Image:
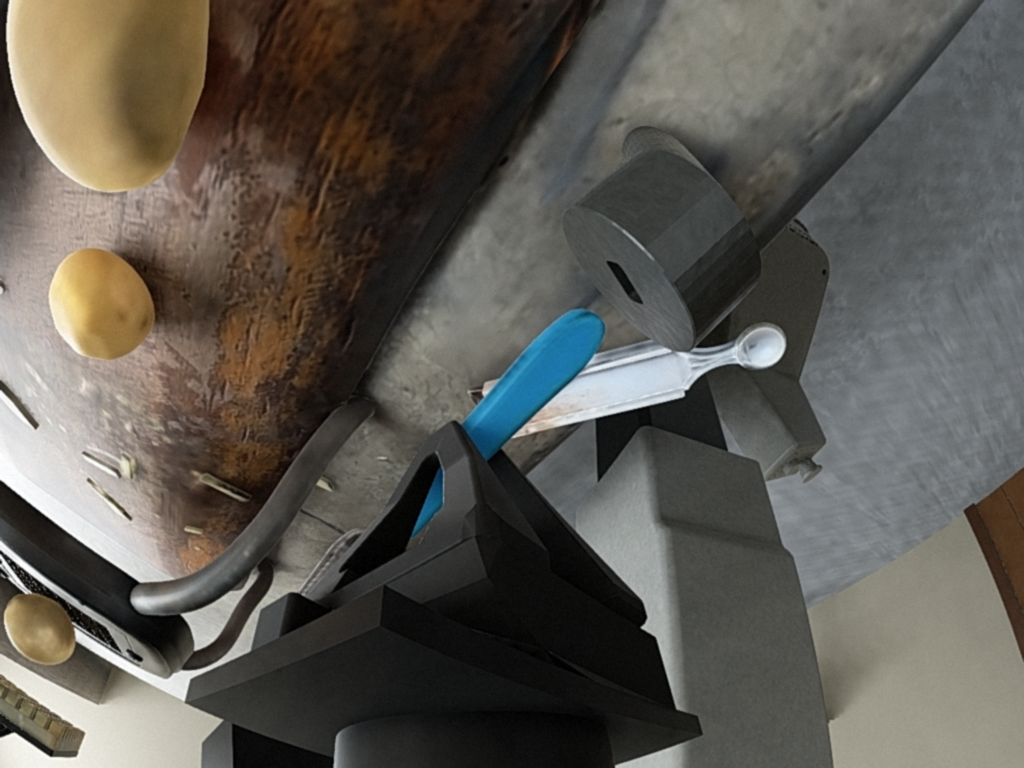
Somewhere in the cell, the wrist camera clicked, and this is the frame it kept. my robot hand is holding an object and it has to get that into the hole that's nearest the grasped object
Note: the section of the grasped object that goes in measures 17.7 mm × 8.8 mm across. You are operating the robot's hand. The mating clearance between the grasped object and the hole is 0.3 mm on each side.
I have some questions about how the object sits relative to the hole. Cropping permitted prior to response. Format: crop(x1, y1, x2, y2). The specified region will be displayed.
crop(450, 170, 760, 480)
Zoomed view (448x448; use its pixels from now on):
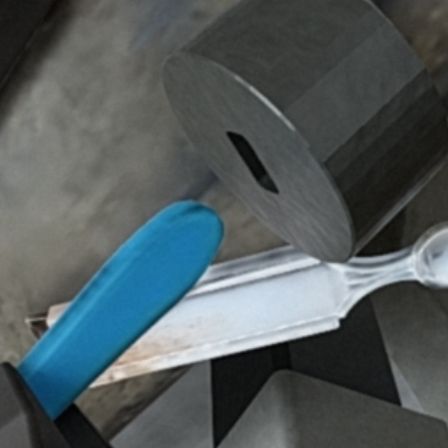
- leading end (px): [211, 210]
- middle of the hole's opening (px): [253, 162]
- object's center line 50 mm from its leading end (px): [62, 367]
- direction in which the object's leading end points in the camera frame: [0.69, -0.73, 0.02]
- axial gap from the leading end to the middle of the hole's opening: 15.0 mm
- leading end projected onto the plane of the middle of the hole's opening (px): [256, 169]
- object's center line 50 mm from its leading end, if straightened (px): [49, 354]
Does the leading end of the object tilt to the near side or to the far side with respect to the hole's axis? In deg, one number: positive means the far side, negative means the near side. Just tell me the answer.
0
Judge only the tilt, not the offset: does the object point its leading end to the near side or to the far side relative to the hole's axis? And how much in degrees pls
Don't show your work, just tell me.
0°
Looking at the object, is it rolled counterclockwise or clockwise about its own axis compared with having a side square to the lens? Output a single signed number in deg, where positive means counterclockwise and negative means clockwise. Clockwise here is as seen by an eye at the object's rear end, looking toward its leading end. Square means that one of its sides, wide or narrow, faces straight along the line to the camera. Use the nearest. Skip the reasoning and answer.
-28
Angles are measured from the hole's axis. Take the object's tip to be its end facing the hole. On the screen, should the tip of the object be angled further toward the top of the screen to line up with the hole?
No
